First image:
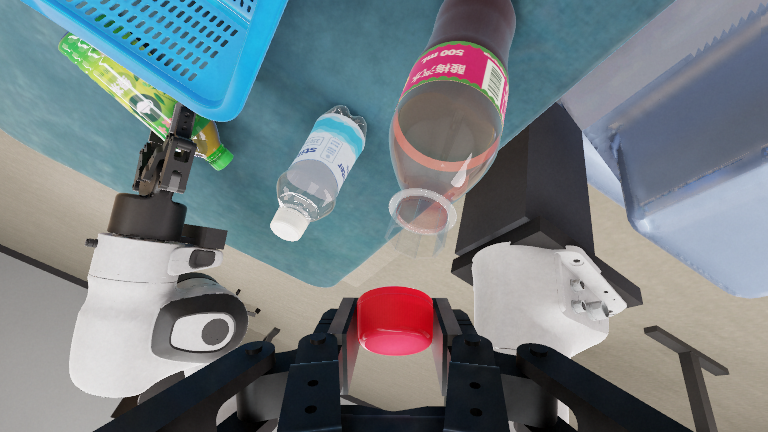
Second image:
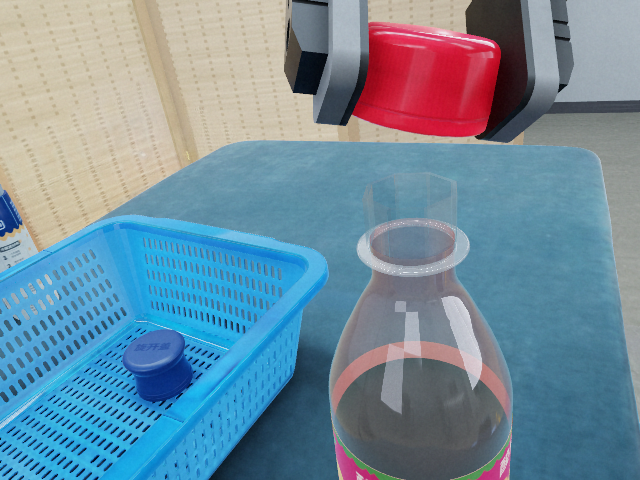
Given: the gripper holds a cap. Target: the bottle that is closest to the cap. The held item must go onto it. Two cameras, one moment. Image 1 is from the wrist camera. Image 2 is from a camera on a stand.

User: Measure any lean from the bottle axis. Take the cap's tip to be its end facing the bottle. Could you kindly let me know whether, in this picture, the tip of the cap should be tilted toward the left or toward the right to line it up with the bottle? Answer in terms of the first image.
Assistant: The tip should be tilted toward the right.
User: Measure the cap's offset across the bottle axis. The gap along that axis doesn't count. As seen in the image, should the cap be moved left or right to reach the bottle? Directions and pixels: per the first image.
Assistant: Right
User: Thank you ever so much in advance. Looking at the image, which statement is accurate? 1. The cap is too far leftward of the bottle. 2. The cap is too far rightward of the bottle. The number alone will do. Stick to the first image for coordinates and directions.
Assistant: 1
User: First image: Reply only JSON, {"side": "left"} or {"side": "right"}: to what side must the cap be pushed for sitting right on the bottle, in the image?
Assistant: {"side": "right"}
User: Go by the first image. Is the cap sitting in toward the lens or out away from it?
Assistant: out
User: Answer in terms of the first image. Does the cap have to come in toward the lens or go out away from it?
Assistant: in
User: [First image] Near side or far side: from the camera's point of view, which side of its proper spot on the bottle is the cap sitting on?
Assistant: Far side
